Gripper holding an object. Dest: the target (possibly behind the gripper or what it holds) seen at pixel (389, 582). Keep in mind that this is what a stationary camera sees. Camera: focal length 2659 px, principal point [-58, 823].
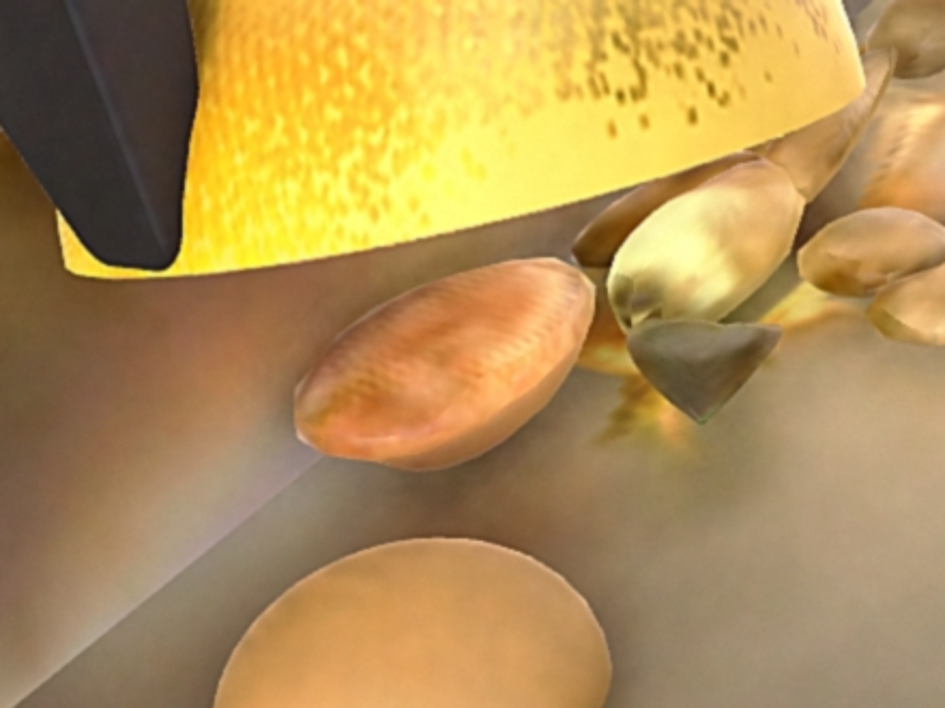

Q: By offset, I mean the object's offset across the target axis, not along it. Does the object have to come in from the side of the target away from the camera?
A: Yes
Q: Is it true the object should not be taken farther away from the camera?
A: Yes
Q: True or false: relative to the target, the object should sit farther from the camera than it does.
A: False
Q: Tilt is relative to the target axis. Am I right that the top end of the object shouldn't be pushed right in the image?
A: No
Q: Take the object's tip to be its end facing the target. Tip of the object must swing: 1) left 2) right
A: 1
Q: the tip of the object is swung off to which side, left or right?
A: right
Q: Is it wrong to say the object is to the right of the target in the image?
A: No
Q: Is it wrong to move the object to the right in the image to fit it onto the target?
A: Yes
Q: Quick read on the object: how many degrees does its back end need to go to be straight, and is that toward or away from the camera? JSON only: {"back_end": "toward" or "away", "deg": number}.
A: {"back_end": "toward", "deg": 19}
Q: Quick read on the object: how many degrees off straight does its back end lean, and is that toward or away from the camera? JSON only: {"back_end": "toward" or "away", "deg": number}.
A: {"back_end": "away", "deg": 19}
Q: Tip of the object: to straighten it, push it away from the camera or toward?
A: Away
